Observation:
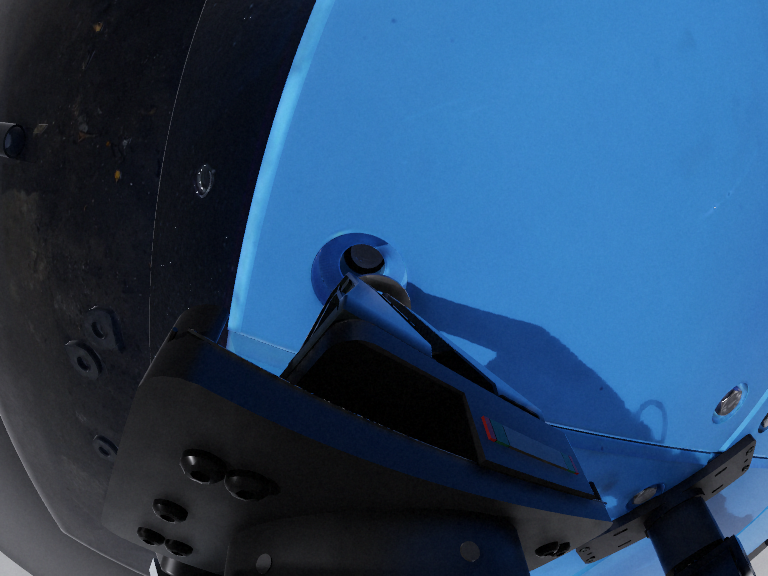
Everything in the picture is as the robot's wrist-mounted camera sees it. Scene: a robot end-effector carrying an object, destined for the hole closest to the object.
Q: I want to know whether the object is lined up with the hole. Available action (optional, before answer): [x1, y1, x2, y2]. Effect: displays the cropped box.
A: [290, 180, 510, 400]
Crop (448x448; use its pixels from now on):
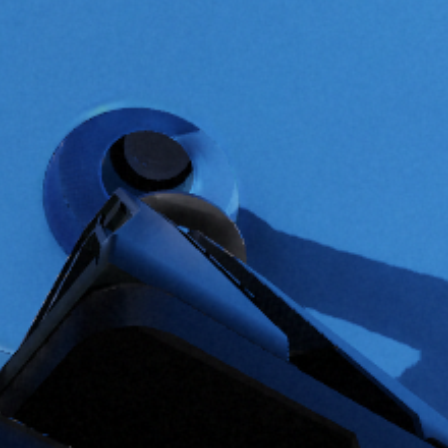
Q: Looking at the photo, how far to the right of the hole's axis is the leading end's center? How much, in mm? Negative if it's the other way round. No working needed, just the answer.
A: 8
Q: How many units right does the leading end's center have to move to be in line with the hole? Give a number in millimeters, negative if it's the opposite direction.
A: -8
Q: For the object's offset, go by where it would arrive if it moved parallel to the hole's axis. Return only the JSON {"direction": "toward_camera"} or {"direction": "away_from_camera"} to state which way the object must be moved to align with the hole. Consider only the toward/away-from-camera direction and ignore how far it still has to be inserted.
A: {"direction": "toward_camera"}
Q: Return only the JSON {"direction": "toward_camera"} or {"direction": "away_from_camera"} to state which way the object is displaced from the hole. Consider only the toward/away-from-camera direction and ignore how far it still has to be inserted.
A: {"direction": "away_from_camera"}
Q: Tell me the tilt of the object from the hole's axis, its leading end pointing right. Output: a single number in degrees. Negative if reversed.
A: -2.5
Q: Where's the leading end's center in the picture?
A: (169, 261)
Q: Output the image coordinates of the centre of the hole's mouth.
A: (139, 202)
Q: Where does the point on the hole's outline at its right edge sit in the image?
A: (236, 221)
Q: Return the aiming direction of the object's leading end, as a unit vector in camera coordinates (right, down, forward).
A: [-0.01, -0.38, 0.92]
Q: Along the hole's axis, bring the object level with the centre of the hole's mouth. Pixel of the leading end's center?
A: (172, 239)
